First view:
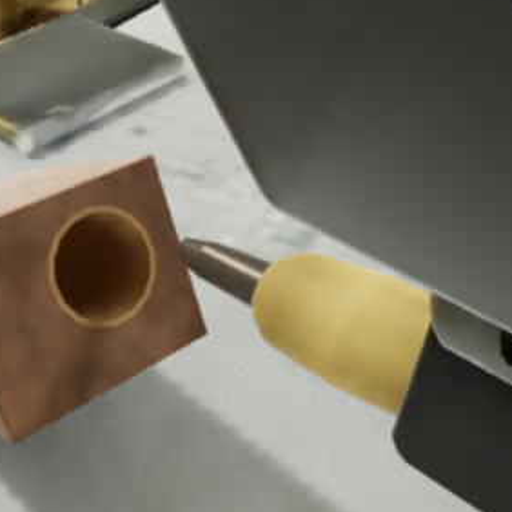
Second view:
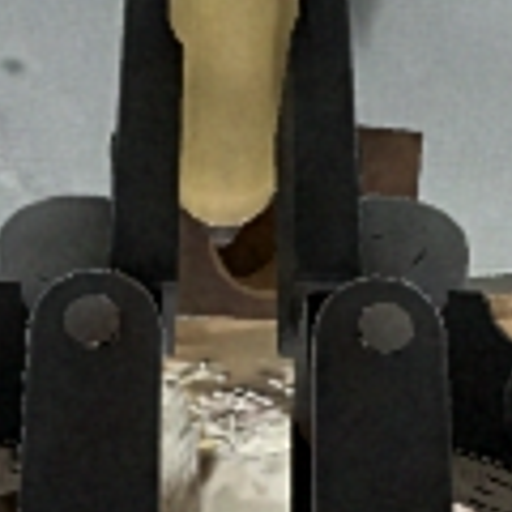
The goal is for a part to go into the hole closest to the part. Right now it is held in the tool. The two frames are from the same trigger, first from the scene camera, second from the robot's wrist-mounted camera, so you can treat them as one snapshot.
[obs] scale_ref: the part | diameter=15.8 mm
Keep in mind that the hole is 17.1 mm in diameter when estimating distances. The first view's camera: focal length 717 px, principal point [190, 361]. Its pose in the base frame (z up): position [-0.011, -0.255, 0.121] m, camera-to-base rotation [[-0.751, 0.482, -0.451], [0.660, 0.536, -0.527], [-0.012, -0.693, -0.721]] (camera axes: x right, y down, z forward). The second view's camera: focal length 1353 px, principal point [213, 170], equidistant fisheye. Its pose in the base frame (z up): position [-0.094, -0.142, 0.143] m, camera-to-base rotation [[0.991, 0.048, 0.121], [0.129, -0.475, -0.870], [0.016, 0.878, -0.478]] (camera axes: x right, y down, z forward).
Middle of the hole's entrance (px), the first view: [104, 267]
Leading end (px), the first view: [183, 248]
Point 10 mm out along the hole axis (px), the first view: [137, 271]
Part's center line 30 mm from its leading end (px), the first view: [353, 328]
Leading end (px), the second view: [220, 234]
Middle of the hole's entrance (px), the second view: [268, 237]
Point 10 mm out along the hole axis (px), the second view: [279, 239]
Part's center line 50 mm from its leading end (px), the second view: [229, 73]
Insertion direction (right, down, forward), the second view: [-0.12, 0.02, 0.99]
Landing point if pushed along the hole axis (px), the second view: [213, 233]
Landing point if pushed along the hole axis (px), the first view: [149, 246]
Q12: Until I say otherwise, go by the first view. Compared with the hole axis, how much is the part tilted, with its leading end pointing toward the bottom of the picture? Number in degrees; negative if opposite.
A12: -17
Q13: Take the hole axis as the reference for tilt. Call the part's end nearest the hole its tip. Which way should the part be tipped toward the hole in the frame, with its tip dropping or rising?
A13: dropping
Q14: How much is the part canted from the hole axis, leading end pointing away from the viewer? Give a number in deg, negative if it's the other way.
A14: -18
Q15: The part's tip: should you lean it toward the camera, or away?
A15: away
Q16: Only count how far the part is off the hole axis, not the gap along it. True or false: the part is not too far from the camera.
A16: False
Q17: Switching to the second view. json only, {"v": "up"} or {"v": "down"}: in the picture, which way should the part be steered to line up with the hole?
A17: {"v": "down"}
